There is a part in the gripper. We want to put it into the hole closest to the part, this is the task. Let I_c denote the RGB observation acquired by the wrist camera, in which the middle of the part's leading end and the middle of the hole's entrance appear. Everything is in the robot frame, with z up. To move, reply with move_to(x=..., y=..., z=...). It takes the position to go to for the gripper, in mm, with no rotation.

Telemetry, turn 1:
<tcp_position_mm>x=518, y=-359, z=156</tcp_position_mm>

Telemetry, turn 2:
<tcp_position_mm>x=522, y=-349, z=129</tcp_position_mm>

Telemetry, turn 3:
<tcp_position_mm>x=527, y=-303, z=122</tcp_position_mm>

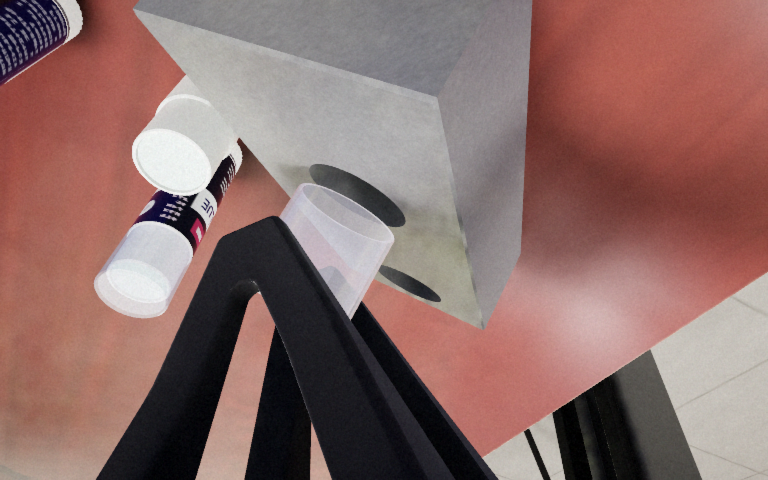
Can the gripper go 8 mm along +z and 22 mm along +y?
move_to(x=527, y=-281, z=130)

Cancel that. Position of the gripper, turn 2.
x=522, y=-349, z=129
